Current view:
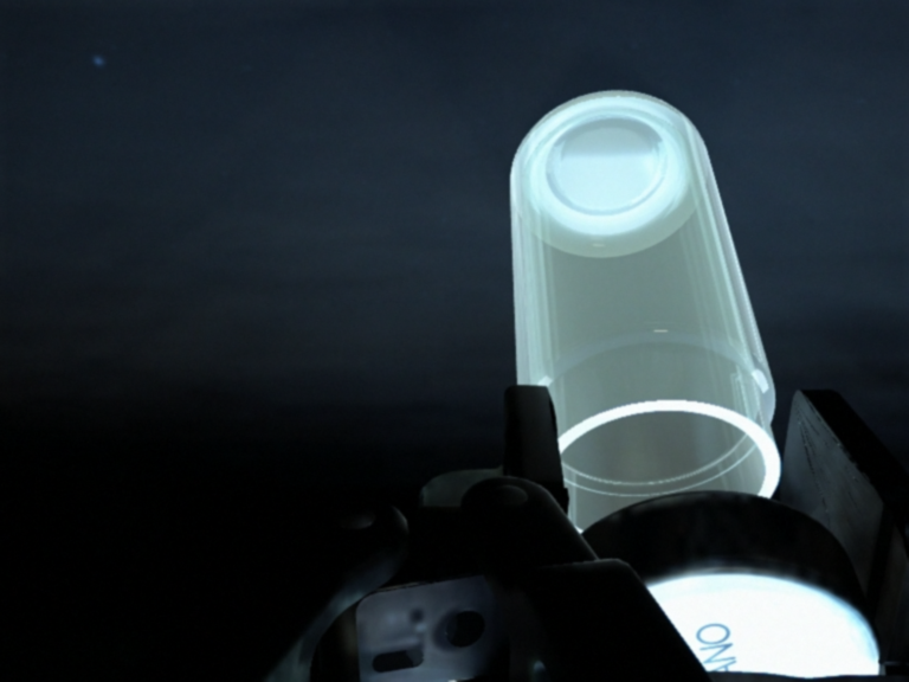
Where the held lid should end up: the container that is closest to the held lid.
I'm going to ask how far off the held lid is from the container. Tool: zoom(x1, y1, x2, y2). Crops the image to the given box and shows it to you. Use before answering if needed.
zoom(400, 192, 890, 682)
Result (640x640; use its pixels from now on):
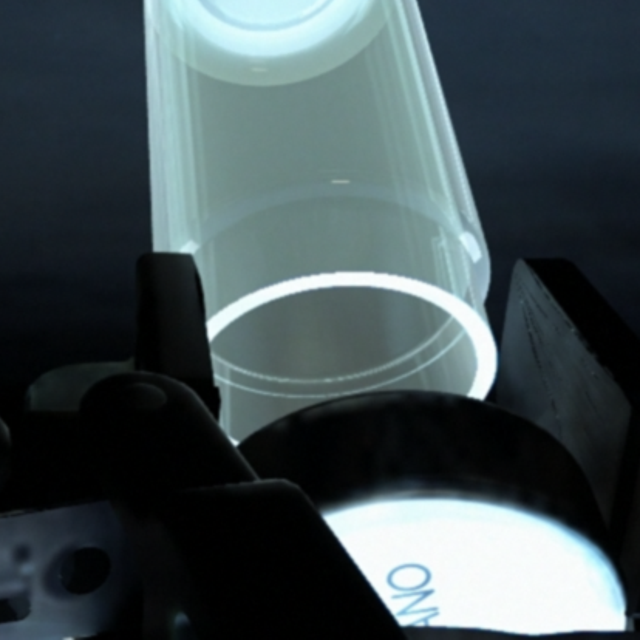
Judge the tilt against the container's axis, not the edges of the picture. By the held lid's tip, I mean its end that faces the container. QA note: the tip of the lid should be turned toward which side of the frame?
Right
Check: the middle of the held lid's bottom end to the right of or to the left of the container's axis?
right
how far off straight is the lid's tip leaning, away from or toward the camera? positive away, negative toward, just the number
+9°
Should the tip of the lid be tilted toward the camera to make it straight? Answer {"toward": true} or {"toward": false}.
{"toward": true}
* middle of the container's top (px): (334, 379)
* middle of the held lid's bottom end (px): (384, 536)
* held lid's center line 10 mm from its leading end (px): (400, 612)
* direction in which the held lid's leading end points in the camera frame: [0.03, -0.57, 0.82]
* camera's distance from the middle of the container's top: 16.5 cm
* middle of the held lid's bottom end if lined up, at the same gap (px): (358, 538)
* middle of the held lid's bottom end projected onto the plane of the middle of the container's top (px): (358, 376)
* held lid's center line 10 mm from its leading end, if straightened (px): (398, 620)
